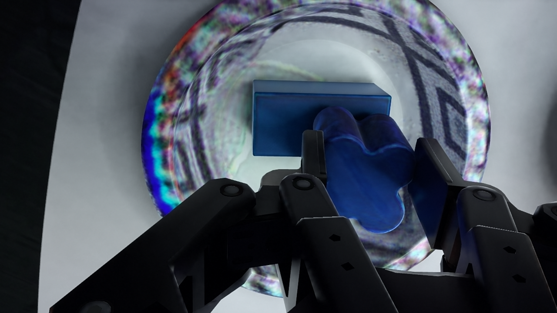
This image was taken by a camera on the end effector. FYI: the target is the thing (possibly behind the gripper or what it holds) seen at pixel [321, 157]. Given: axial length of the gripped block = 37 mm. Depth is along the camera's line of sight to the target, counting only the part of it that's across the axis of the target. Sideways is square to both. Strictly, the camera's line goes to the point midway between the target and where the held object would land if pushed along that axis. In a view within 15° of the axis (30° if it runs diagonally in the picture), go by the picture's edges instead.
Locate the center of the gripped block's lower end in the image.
(350, 149)

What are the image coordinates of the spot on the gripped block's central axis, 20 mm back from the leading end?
(356, 168)

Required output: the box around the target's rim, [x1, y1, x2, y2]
[172, 3, 466, 281]

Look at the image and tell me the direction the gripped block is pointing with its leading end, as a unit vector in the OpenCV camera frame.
[0.03, -0.38, 0.92]

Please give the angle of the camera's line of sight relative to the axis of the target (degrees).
22

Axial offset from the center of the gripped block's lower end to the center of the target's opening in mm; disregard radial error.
2.7 mm

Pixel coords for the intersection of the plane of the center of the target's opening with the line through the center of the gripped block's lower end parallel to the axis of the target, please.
(349, 147)

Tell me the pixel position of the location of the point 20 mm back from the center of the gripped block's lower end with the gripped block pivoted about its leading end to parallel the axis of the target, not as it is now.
(361, 166)

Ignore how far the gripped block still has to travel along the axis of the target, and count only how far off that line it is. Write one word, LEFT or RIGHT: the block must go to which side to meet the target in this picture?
LEFT

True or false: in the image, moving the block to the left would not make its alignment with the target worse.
True

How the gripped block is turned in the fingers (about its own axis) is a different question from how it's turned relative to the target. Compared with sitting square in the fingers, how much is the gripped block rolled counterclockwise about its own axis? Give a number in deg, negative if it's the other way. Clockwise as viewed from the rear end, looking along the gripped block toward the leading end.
-6

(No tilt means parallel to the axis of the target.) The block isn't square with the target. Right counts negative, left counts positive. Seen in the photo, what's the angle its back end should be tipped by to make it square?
-6°

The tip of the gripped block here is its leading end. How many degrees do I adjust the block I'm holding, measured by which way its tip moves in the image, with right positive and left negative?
-6°
